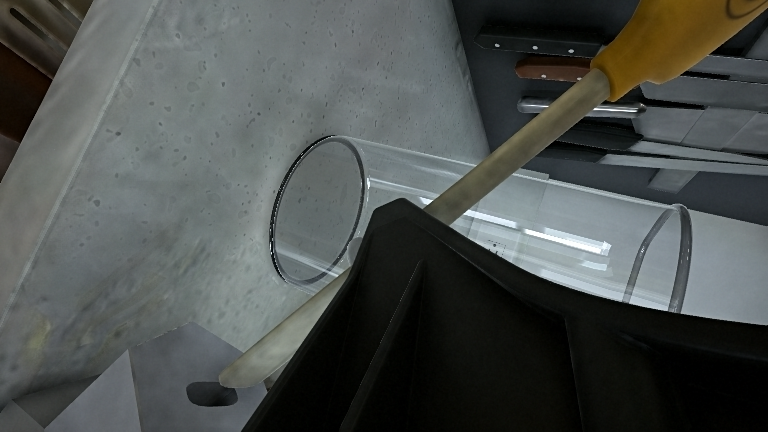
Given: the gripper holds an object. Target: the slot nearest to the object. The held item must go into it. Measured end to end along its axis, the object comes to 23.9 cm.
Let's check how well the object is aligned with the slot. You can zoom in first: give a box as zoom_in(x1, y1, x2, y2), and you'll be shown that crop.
zoom_in(130, 212, 350, 432)
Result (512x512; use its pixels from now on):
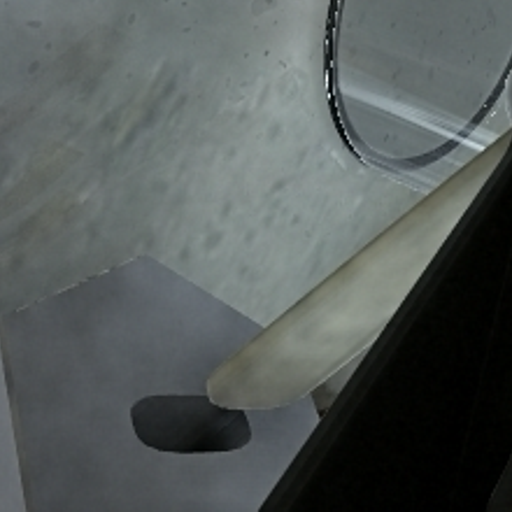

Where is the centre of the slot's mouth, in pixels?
(194, 423)

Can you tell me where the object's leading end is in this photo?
(246, 395)

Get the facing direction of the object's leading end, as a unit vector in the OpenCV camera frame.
[-0.74, 0.63, 0.22]

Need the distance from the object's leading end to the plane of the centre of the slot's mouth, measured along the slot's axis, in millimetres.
7.5

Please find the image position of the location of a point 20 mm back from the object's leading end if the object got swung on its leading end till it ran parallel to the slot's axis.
(340, 312)

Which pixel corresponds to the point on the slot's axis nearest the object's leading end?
(228, 392)

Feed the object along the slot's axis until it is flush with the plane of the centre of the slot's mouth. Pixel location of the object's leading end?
(212, 426)

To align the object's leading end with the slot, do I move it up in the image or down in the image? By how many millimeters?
2.1 mm up

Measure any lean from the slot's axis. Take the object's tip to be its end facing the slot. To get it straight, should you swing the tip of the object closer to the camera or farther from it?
closer

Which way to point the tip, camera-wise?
Toward the camera.

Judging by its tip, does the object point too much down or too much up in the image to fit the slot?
up

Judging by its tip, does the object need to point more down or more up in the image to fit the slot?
down

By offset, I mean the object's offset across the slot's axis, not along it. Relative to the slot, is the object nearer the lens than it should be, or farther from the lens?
Farther
